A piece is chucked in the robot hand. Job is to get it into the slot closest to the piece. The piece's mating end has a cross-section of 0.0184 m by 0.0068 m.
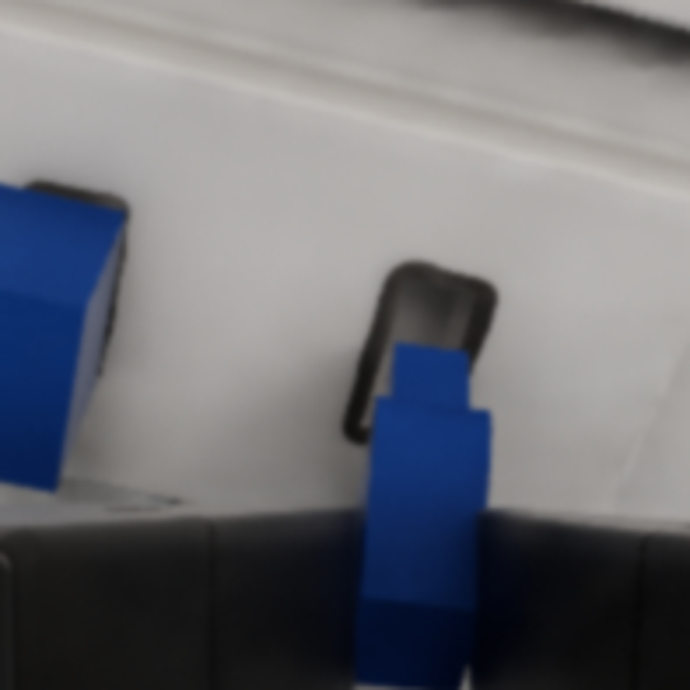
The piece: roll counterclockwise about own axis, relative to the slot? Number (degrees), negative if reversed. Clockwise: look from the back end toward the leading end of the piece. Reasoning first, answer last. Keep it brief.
Across its leading end, its midline runs from x=379, y=419 to x=450, y=429
Matched to the slot, that would run from x=380, y=416 to x=449, y=431
So it's rolled about 6° counterclockwise
=> 6
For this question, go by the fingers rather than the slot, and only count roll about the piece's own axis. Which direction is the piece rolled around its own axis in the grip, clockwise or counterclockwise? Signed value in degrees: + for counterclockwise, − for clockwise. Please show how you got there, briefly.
Across its leading end, its midline runs from x=379, y=419 to x=450, y=429
Square in the fingers, that would run from x=379, y=423 to x=451, y=425
So it's rolled about 8° clockwise
=> -8
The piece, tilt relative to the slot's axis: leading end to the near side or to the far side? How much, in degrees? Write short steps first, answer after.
Leading end at x=415, y=424
20 mm back along its center line: x=412, y=584
If it were straight, that would be at x=413, y=580
The difference has a component of 3.4 px to the far side
At about 8.98 px/mm, that's 3.4 / 8.98 = 0.4 mm
Its back end leans asin(0.4 / 20) = 1° that way, so its leading end points to the near side
=> 1° to the near side
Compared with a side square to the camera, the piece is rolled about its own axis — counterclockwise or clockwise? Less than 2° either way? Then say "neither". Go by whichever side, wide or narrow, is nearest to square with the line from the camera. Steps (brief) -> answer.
Across its leading end, its midline runs from x=379, y=419 to x=450, y=429
Square to the camera, that would run from x=379, y=423 to x=451, y=425
So it's rolled about 8° clockwise
=> Clockwise
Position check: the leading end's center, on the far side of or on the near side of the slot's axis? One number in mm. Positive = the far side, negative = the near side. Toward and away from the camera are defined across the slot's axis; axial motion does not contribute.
0.6
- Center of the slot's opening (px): x=417, y=364
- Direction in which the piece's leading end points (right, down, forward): [0.00, -0.51, 0.86]
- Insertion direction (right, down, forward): [0.00, -0.49, 0.87]
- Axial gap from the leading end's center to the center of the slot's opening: 8.7 mm
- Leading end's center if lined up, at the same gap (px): x=417, y=419
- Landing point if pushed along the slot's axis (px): x=415, y=369
